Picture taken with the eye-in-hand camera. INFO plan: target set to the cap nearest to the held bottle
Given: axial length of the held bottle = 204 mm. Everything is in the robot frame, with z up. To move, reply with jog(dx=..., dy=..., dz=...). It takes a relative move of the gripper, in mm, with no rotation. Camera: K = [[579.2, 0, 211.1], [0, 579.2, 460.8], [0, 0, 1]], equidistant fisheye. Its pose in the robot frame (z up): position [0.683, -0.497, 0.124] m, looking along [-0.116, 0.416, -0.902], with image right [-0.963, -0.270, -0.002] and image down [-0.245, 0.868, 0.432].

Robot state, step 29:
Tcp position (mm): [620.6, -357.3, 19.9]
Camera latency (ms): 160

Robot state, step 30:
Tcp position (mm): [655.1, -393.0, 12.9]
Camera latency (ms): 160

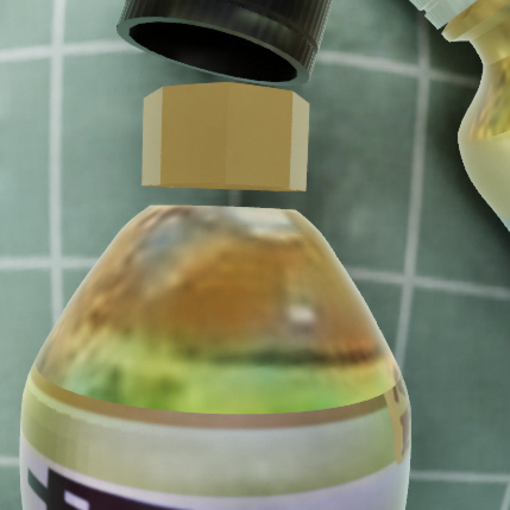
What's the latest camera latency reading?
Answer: 160 ms
